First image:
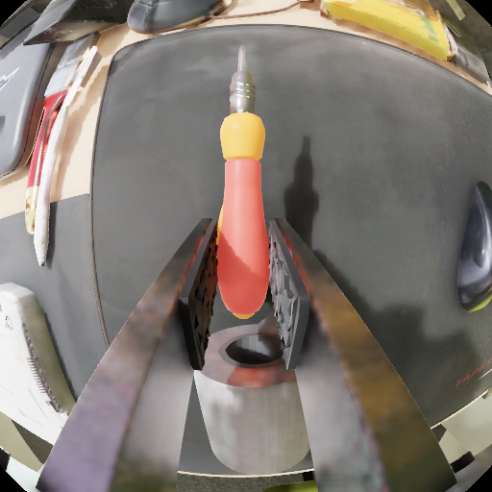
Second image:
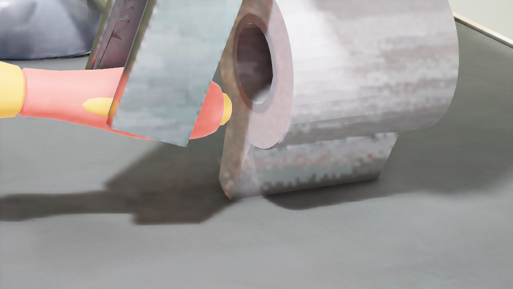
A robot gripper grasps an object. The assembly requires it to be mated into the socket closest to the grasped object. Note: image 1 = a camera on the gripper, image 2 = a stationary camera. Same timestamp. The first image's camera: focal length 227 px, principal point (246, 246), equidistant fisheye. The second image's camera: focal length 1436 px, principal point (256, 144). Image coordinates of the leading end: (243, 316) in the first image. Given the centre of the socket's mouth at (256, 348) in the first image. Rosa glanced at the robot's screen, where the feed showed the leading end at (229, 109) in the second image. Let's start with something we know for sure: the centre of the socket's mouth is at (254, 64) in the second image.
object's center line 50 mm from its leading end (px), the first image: (242, 194)
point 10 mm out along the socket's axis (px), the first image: (254, 325)
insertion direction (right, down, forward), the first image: [0.07, 1.00, 0.05]
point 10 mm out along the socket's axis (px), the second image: (223, 67)
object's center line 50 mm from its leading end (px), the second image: (64, 95)
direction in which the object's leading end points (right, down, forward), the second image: [0.90, 0.07, 0.42]
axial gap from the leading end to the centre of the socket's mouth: 9.6 mm
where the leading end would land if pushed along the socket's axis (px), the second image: (259, 106)
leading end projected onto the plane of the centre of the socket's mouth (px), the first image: (245, 336)
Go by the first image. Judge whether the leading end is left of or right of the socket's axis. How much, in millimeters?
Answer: left, 4.1 mm
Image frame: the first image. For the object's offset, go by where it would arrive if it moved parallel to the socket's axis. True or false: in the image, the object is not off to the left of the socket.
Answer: False
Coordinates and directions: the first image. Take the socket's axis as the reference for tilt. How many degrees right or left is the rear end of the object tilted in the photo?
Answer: 3° right.
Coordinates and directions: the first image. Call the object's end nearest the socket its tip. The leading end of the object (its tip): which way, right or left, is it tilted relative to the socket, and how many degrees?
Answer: Left, 3°
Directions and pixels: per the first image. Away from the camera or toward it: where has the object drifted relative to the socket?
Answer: Away from it
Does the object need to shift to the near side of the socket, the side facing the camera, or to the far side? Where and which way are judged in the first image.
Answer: near
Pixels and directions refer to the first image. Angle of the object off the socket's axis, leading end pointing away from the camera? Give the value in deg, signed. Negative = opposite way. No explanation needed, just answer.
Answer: 10
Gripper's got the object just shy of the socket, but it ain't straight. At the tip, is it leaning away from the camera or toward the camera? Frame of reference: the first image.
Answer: Away
